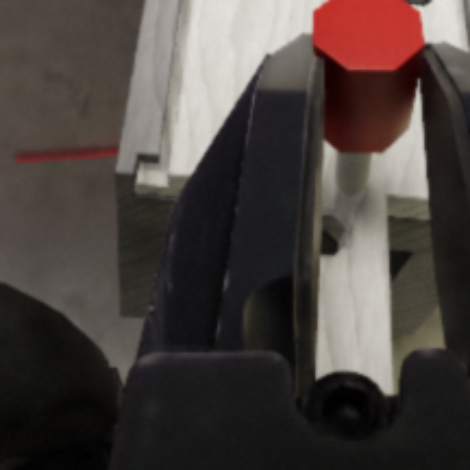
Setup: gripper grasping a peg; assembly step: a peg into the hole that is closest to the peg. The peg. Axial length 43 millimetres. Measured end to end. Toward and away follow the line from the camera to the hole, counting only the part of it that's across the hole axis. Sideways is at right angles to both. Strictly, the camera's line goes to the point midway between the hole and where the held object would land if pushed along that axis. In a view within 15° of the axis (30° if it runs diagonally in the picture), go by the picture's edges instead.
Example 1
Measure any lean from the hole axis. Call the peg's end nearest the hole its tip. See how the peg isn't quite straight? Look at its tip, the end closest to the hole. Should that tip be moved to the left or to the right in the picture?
Left
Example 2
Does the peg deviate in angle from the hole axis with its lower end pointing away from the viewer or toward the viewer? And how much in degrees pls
1.4° toward
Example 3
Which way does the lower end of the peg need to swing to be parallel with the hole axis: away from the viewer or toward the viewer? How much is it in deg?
1.4° away
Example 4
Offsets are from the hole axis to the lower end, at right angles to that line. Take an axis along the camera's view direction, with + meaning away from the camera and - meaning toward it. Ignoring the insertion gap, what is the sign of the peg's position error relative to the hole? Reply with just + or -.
+
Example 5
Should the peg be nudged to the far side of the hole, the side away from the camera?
No
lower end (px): (350, 190)
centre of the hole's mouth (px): (326, 232)
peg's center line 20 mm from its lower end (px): (357, 124)
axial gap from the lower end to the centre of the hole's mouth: 3.2 mm
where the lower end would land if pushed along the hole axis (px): (346, 197)
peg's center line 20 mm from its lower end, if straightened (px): (377, 135)
